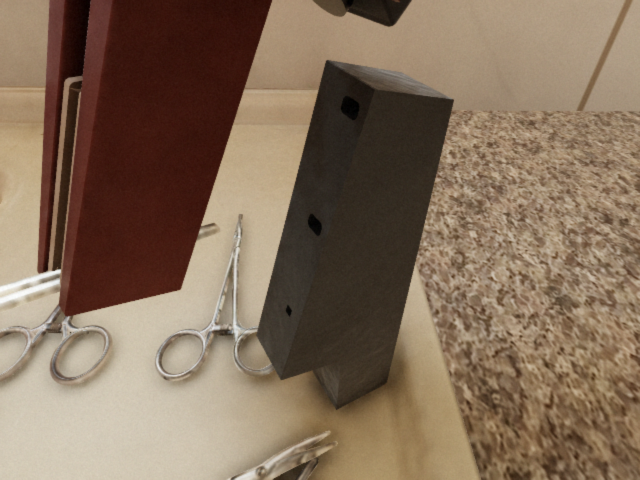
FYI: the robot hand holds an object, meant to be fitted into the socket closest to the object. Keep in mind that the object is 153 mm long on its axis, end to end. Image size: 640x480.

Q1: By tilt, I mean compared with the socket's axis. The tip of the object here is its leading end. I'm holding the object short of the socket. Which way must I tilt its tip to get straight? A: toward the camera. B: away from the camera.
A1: A
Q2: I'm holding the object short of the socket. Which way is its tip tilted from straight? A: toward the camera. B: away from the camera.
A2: B
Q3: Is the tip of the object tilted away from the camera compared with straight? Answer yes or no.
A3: yes
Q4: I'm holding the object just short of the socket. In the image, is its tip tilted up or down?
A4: Up
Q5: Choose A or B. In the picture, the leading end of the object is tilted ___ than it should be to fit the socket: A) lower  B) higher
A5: B
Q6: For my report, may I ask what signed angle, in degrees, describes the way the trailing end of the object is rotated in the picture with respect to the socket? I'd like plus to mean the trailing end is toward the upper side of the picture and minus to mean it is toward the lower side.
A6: -12.1°
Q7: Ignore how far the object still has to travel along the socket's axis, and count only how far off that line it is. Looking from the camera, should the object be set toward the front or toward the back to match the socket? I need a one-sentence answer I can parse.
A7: It should be set toward the back.
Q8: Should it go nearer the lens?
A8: No
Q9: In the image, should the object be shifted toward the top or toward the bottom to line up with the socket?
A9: Toward the bottom
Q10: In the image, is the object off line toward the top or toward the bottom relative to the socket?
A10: Toward the top
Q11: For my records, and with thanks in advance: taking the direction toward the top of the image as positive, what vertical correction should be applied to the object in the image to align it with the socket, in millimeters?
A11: -1.7 mm
